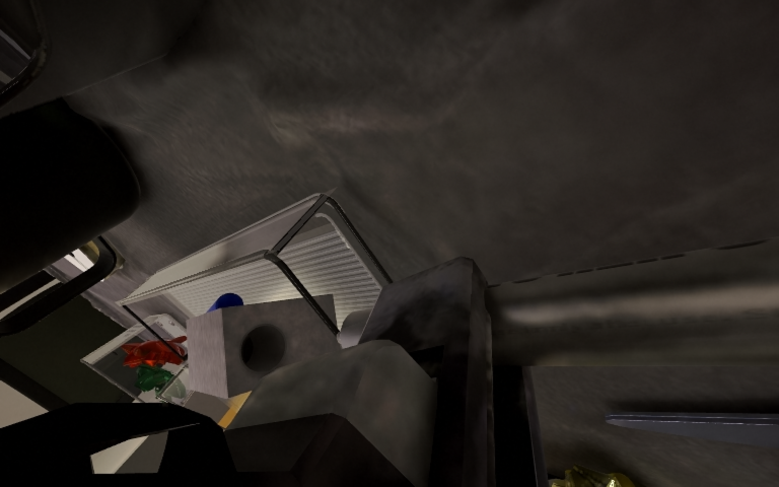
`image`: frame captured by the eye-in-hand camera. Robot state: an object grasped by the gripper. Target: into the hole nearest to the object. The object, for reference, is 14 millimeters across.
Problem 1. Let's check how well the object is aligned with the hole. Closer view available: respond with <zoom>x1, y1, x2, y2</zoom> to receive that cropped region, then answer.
<zoom>190, 260, 380, 450</zoom>
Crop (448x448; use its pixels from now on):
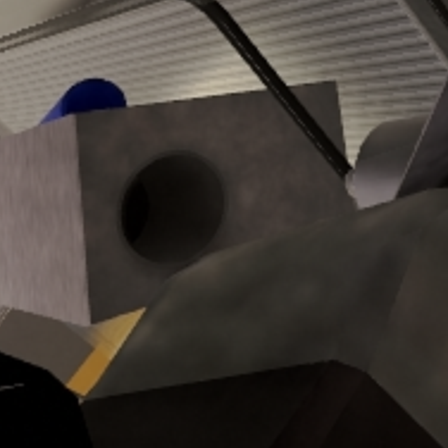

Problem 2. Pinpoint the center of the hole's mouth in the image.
(175, 207)

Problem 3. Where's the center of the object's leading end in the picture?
(350, 182)

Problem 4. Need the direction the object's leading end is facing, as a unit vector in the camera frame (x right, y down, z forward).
[-0.73, 0.25, 0.63]

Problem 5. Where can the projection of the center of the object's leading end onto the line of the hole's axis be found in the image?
(356, 196)

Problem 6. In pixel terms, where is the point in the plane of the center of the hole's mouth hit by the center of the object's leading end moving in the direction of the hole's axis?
(170, 197)

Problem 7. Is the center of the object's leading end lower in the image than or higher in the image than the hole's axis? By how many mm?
Higher, 1.6 mm

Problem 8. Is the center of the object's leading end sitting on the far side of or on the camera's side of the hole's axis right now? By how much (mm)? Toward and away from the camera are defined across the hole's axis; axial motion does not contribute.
Camera's side, 0.8 mm
